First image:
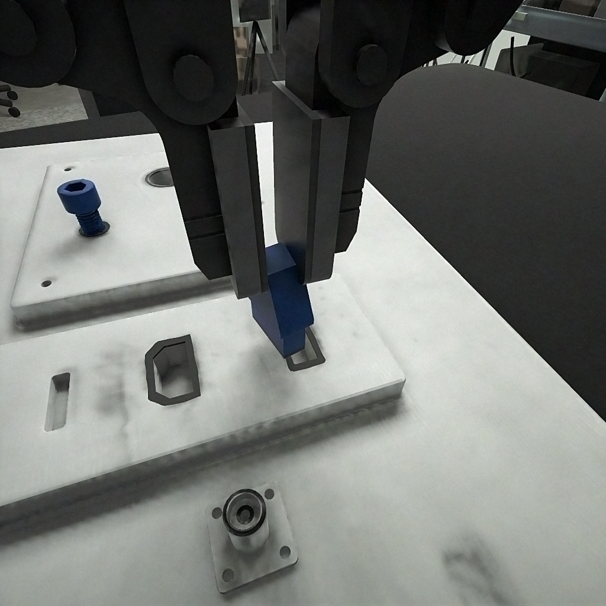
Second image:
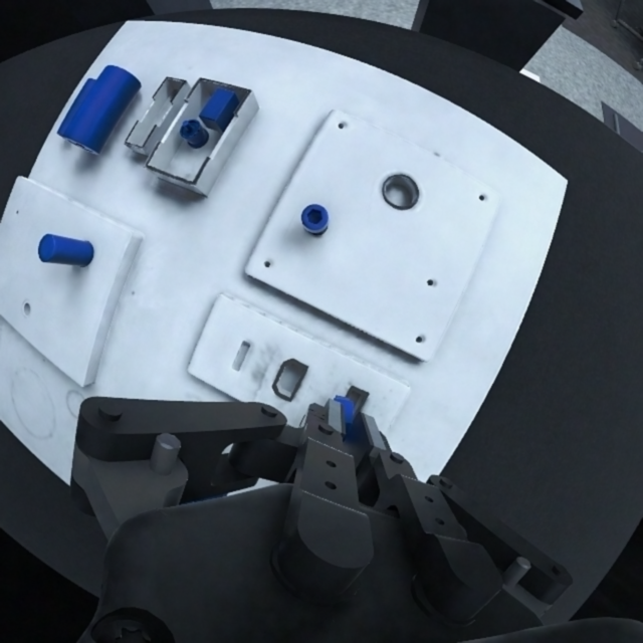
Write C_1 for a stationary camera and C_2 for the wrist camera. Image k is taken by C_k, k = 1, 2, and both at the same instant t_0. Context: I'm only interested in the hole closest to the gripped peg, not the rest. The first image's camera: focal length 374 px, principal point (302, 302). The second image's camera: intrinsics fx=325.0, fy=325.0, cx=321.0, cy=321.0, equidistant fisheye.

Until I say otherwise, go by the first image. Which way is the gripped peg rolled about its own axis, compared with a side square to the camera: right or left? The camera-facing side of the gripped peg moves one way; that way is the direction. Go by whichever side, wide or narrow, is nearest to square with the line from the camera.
Right
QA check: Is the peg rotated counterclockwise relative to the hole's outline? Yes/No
Yes
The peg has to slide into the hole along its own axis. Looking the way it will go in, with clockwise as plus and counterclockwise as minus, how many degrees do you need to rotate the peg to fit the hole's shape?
+13°
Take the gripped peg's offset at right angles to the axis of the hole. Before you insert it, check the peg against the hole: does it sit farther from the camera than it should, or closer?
Closer
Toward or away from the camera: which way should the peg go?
Away from the camera
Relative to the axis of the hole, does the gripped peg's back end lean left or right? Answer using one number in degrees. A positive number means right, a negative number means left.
-1
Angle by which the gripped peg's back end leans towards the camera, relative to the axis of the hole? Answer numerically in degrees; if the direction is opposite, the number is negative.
-1
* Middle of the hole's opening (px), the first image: (295, 337)
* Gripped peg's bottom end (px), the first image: (277, 331)
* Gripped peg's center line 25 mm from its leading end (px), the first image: (274, 261)
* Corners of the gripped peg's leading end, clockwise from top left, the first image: (252, 316), (272, 308), (305, 348), (284, 358)
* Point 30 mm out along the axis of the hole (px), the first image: (297, 259)
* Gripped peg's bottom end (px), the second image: (338, 412)
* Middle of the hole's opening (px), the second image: (350, 408)
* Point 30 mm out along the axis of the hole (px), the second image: (354, 429)
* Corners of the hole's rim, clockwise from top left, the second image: (352, 390), (364, 396), (348, 425), (336, 420)
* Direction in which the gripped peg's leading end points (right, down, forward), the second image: [0.02, -0.05, 1.00]
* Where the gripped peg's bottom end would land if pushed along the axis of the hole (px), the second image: (337, 407)
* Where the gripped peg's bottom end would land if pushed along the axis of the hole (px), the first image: (278, 348)
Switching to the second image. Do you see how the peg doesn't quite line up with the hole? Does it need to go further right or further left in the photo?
It needs to go further right.
